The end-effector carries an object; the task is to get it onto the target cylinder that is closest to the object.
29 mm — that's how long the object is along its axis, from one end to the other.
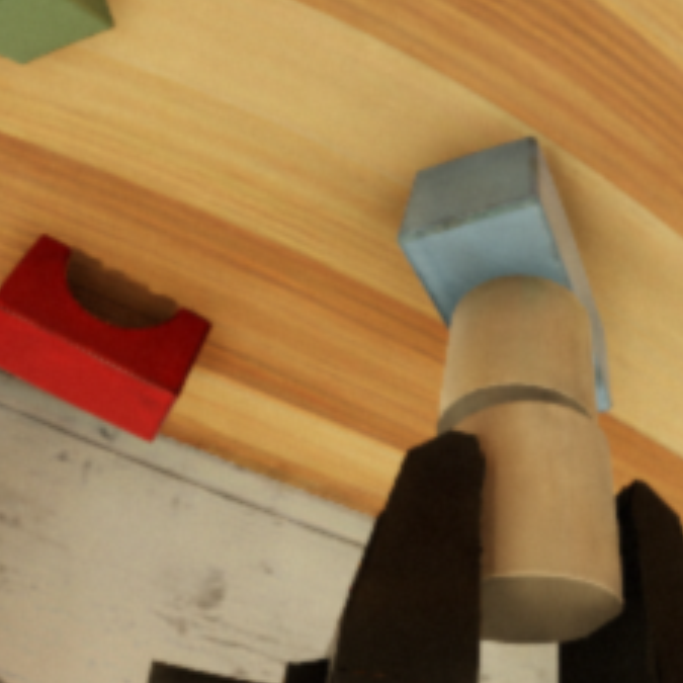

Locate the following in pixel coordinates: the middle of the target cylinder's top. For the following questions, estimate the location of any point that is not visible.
(517, 439)
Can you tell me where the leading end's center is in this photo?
(527, 453)
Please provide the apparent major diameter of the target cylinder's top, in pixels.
162
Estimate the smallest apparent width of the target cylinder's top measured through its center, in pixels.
100
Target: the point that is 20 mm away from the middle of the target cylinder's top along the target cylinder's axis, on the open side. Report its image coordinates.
(512, 540)
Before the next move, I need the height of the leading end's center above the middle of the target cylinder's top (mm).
3.2
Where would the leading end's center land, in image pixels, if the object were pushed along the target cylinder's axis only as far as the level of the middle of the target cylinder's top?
(527, 439)
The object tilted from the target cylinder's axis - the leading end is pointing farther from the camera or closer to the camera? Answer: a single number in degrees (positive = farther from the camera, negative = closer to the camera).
0
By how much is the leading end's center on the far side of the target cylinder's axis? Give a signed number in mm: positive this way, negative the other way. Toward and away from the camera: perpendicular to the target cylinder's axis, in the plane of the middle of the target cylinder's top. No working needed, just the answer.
-0.3
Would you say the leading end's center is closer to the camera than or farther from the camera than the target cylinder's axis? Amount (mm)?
0.3 mm closer
